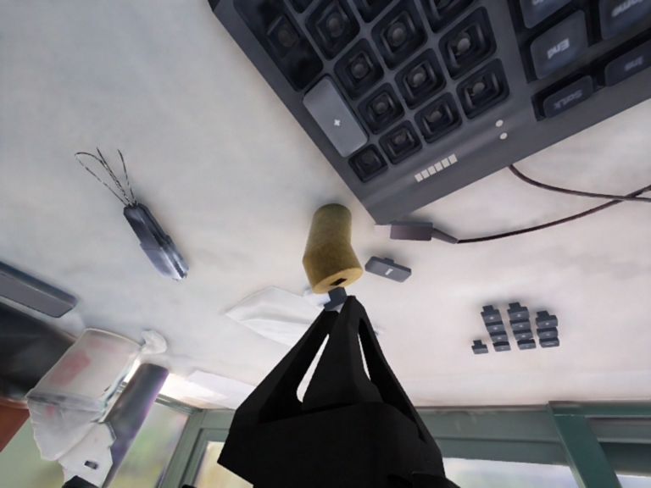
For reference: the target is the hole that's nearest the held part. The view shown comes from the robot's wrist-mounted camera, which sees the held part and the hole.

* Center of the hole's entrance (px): (338, 282)
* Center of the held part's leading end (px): (335, 289)
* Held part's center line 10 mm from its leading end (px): (341, 304)
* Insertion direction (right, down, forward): [-0.35, -0.83, 0.44]
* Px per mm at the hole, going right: 1.6
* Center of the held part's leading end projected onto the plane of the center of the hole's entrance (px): (334, 285)
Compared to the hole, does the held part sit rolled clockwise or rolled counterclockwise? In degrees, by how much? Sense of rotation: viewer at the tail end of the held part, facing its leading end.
Unclear from this view: somewhere between 12 degrees clockwise and 24 degrees counterclockwise. A closer look or another angle would help.
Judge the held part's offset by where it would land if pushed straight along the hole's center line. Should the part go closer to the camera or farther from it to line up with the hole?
Closer
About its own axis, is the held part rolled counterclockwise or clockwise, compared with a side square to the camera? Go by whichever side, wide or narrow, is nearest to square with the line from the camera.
Counterclockwise
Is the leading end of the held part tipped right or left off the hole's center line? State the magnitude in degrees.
3 degrees right
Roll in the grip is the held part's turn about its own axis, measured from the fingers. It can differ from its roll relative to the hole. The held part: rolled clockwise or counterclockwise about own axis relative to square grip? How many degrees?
Unclear from this view: somewhere between 13 degrees clockwise and 23 degrees counterclockwise. A closer look or another angle would help.
